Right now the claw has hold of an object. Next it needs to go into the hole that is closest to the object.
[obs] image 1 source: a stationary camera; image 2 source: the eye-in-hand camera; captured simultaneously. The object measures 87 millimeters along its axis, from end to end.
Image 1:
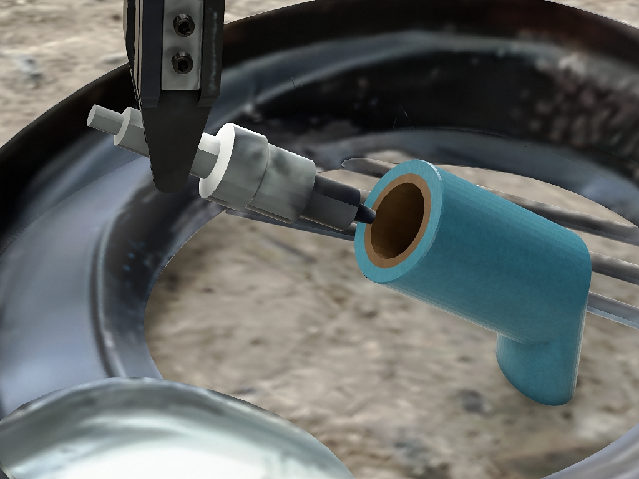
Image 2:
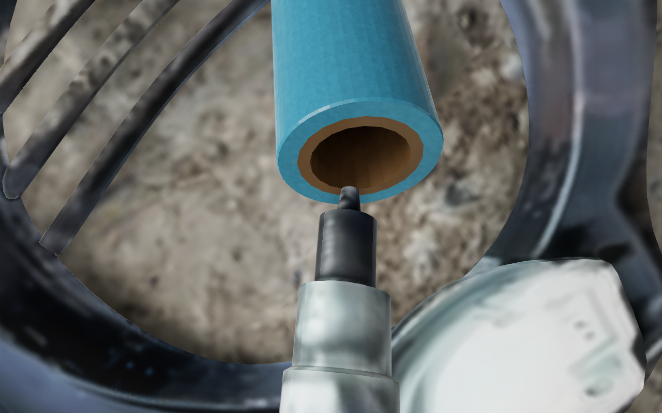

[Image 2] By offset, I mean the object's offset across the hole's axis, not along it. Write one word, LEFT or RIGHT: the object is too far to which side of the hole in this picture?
LEFT
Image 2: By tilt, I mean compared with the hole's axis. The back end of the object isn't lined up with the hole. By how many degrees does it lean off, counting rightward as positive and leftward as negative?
-9°
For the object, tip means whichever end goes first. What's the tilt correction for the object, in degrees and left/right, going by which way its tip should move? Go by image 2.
9° left
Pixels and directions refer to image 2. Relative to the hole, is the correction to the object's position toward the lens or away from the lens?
Toward the lens
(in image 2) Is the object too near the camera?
No
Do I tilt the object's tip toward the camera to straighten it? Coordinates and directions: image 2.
No.
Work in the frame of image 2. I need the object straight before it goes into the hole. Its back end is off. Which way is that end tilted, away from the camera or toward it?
Away from the camera.
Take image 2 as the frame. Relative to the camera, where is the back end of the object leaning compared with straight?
Away from the camera
